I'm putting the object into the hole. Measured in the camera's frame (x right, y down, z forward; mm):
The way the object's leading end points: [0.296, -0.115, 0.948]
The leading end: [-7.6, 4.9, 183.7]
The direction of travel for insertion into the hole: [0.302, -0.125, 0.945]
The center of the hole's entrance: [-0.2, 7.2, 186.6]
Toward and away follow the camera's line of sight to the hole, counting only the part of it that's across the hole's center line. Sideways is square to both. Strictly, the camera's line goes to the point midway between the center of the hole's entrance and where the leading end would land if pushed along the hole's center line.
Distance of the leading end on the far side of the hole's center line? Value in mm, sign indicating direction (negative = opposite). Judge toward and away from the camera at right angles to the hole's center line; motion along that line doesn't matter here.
4.3

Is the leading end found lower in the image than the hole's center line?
no

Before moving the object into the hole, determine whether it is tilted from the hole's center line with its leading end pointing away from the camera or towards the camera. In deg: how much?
away, 0.6 degrees
